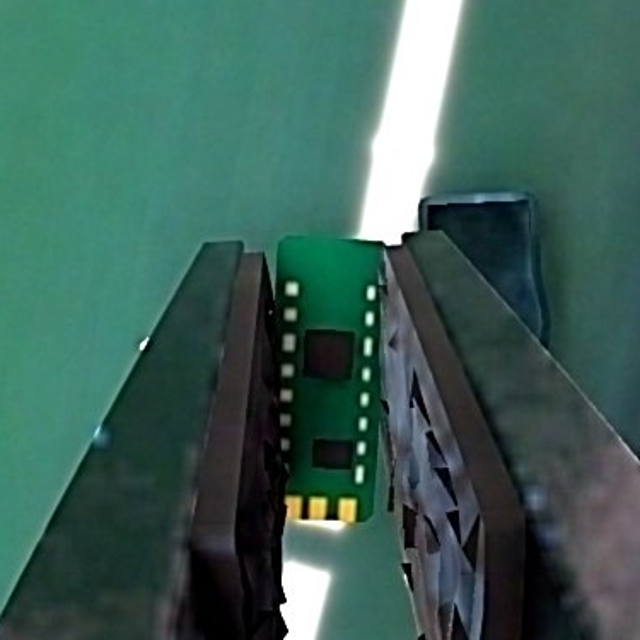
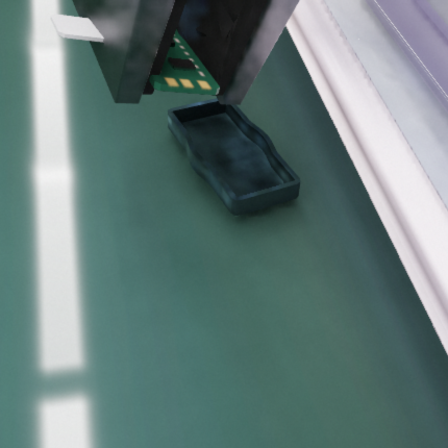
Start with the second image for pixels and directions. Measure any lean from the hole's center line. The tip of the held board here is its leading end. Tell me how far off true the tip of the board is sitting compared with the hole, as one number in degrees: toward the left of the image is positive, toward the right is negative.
12°

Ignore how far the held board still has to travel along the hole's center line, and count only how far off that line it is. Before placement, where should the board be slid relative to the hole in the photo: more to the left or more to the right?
It should be slid more to the right.

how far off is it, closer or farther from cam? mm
closer, 7.6 mm

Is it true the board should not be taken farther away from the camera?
No

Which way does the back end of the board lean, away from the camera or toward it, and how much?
Away from the camera, 8 degrees.

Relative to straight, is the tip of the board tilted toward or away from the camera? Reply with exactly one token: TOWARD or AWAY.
TOWARD

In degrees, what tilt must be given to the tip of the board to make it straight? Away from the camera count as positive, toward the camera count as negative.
+8°
